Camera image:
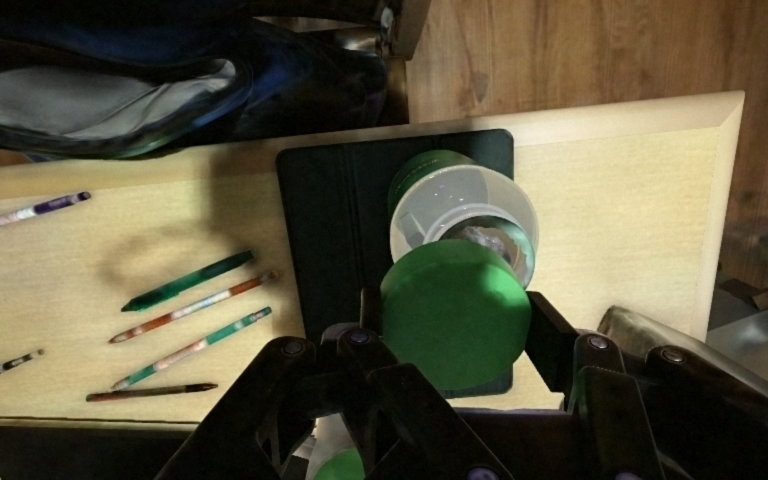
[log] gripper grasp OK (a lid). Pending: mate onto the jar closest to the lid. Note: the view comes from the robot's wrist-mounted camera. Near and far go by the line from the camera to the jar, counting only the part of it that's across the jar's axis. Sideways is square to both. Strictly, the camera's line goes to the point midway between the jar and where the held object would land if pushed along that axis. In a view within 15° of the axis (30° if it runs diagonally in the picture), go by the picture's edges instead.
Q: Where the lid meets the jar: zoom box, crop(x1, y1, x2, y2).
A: crop(280, 130, 580, 430)
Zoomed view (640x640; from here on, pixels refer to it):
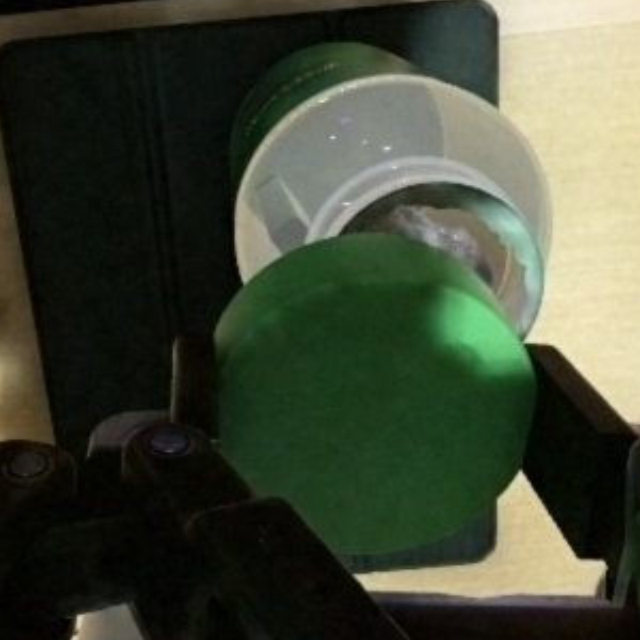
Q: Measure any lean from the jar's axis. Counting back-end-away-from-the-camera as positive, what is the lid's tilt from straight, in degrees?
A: 4 degrees
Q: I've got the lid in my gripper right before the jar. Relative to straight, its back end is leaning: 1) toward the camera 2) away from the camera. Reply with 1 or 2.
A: 2
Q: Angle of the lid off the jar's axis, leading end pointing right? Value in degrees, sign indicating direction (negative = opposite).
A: 2
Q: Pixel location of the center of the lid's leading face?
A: [358, 372]
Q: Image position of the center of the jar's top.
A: [431, 293]
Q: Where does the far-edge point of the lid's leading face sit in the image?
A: [417, 482]
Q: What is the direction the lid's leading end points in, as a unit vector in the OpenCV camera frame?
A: [-0.01, -0.38, 0.93]
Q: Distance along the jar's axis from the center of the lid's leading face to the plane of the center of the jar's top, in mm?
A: 16 mm
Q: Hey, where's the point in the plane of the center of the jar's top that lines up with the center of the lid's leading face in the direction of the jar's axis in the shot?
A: [346, 338]
